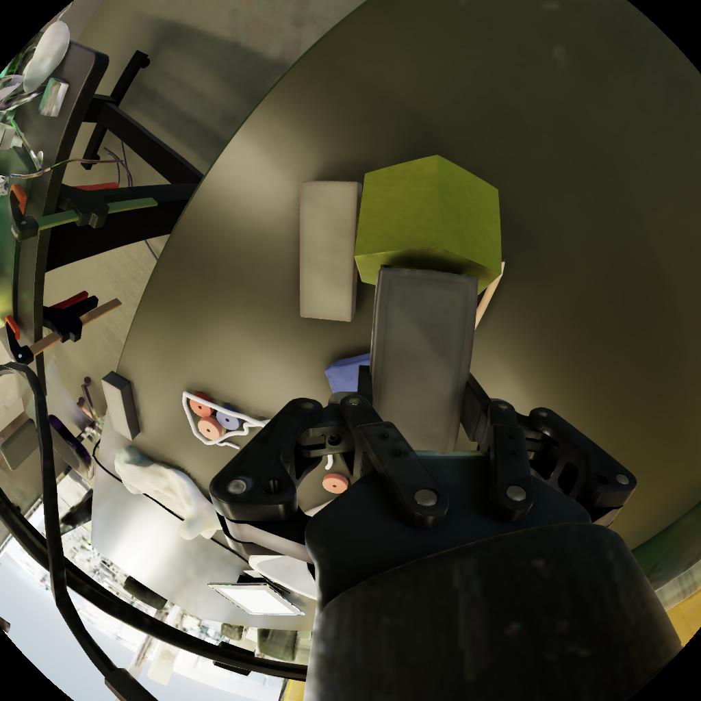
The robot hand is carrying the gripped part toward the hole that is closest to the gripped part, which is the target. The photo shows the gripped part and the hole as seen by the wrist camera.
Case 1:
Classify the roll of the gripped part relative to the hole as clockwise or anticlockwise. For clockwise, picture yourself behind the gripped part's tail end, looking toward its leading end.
Clockwise
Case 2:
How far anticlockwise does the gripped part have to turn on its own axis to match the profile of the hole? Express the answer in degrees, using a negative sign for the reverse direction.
6
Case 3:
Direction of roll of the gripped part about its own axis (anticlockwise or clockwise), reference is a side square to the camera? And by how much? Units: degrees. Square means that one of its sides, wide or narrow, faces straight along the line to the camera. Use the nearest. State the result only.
11 degrees clockwise
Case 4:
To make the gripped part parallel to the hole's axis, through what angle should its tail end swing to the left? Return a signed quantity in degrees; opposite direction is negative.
0
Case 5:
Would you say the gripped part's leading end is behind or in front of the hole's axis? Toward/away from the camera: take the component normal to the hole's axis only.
In front
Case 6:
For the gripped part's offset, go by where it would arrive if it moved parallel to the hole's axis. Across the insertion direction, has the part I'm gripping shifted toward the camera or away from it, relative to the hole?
It has shifted toward the camera.
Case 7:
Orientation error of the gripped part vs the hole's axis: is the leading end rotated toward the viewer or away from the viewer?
Toward
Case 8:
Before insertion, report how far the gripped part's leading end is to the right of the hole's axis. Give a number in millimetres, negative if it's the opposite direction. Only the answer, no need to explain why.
0.0
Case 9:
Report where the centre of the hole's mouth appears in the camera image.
(424, 277)
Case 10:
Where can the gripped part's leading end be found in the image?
(425, 272)
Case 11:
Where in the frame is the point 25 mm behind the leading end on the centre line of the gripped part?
(421, 319)
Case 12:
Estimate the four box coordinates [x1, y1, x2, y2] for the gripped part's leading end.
[376, 265, 479, 279]
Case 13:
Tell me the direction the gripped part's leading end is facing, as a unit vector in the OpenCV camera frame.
[0.07, -0.98, -0.17]
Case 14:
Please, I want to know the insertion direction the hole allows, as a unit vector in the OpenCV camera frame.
[0.12, -0.99, 0.06]
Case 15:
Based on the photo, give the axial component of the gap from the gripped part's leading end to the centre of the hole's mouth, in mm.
5.4
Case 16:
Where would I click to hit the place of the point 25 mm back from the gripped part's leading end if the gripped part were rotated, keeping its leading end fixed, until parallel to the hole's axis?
(421, 319)
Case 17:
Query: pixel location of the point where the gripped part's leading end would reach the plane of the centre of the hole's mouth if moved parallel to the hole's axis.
(425, 263)
